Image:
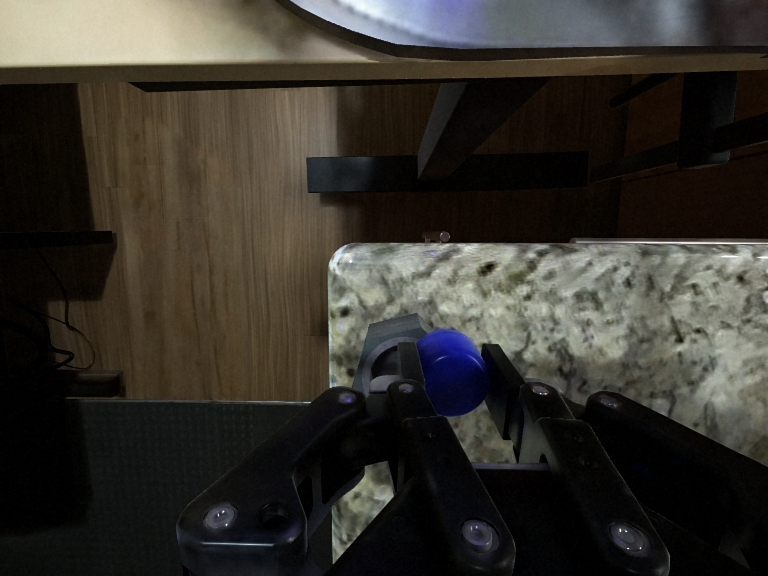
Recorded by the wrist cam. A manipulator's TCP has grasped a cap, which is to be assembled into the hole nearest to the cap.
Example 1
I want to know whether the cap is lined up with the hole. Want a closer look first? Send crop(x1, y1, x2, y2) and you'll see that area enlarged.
crop(300, 230, 590, 520)
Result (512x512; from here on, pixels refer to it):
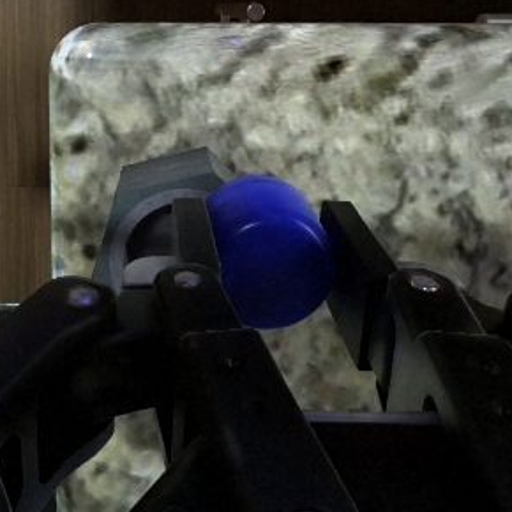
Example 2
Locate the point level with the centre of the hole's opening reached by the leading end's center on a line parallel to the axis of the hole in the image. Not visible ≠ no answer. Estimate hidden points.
(252, 227)
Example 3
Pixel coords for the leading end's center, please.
(254, 231)
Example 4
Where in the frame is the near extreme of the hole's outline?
(170, 203)
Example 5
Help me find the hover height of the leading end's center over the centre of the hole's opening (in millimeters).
3.6 mm
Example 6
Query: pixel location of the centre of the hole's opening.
(185, 262)
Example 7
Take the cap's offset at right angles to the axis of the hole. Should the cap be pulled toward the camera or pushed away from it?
pushed
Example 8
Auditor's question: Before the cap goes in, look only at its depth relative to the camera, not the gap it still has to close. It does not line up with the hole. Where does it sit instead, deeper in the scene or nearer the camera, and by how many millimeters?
Nearer the camera, 5.3 mm
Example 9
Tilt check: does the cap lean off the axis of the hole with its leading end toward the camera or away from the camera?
Toward
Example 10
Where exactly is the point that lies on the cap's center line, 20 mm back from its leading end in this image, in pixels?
(269, 271)
